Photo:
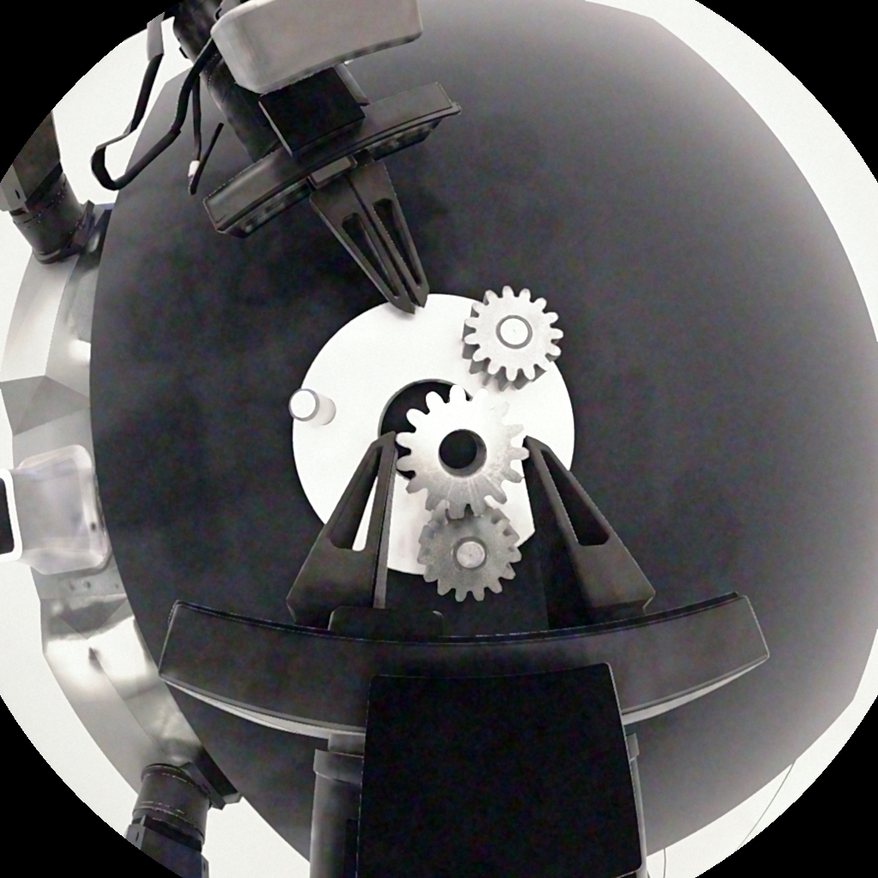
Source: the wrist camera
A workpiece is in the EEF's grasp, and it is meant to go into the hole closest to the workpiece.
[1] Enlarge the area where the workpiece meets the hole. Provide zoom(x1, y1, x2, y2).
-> zoom(330, 300, 630, 600)
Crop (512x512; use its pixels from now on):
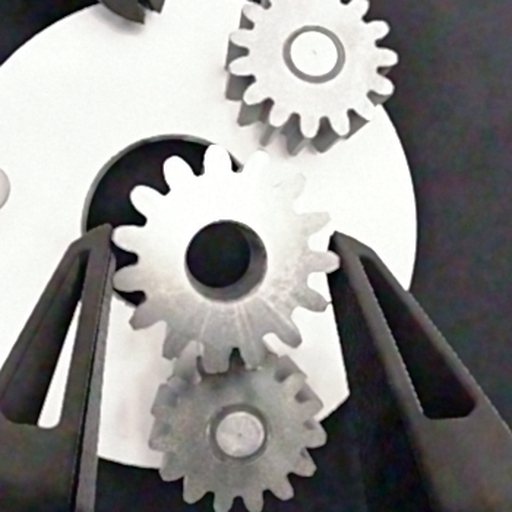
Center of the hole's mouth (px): [171, 224]
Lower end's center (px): [217, 255]
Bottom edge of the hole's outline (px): [171, 317]
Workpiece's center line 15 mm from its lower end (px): [221, 257]
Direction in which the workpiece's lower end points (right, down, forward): [-0.01, -0.01, 1.00]
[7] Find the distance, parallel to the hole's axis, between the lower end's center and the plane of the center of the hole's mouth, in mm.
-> Hard to tell when looking along the axis: probably 22 to 39 mm. A look from the side would help.
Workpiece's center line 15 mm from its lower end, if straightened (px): [219, 254]
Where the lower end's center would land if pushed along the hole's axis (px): [214, 255]
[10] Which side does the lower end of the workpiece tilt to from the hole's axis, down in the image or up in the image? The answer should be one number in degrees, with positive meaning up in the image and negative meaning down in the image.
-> +3
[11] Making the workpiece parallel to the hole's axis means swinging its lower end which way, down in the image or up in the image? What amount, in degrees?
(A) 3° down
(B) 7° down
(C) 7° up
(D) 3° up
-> A
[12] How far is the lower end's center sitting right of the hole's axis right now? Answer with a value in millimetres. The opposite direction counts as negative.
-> +11.5
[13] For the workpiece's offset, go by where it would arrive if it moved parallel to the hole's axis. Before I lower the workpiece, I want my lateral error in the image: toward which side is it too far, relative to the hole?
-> The right.
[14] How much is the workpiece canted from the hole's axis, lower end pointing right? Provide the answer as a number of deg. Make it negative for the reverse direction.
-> -2
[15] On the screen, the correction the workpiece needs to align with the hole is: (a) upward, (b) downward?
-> (a) upward
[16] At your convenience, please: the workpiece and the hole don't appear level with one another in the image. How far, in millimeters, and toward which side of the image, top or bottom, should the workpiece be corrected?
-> Toward the top, 8.4 mm
